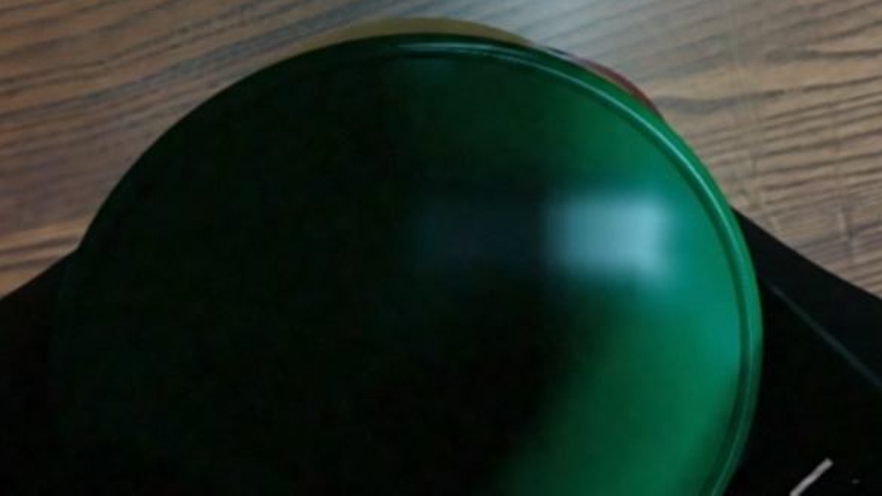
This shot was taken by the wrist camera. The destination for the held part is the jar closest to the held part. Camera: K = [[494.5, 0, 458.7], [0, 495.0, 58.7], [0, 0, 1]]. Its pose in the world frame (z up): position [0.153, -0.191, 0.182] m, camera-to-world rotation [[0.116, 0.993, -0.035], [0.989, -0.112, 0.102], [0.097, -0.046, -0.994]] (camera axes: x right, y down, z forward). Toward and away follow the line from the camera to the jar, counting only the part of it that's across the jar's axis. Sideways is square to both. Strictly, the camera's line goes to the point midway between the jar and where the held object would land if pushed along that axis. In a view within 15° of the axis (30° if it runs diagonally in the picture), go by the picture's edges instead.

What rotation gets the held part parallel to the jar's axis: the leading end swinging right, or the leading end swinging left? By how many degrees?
5 degrees left

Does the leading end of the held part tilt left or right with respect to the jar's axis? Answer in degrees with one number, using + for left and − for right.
-5

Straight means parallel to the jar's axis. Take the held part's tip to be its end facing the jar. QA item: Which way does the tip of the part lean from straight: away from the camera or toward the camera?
The tip leans 8° toward the camera.

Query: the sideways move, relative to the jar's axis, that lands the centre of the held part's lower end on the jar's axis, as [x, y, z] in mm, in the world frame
[2.2, 25.7, 0.0]

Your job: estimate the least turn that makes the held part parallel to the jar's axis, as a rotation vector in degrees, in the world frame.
[-2, -10, 0]

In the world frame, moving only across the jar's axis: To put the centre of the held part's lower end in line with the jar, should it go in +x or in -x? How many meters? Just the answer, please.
0.0022 m +x

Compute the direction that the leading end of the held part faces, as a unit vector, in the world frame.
[-0.17, 0.03, -0.99]

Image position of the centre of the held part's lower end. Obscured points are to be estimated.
[423, 267]

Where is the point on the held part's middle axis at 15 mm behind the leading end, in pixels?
[426, 348]

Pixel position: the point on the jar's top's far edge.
[624, 324]

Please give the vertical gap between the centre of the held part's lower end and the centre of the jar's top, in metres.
0.0324

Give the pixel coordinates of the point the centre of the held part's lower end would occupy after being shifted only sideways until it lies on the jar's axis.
[613, 255]

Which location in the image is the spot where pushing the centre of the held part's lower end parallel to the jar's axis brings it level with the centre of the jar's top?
[419, 206]
